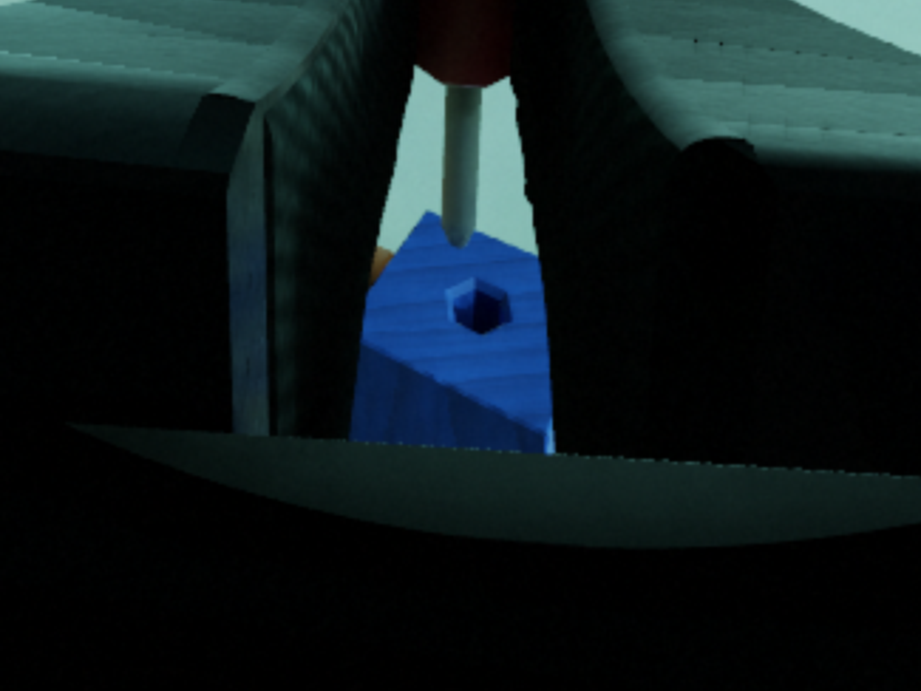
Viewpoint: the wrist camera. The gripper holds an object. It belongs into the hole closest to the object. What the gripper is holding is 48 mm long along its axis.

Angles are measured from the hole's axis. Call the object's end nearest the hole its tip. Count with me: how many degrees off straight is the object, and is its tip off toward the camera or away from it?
2 degrees, away from the camera.

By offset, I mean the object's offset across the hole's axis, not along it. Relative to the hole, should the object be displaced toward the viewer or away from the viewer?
Toward the viewer

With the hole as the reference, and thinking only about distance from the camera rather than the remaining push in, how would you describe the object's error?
Further from the camera than the target

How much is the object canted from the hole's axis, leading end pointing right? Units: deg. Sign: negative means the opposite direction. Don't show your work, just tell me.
0

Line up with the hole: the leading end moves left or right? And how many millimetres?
right, 2.8 mm

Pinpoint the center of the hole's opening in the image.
(479,305)

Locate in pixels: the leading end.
(457,242)

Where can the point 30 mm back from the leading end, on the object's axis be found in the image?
(466,6)

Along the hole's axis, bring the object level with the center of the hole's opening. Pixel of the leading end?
(455,291)
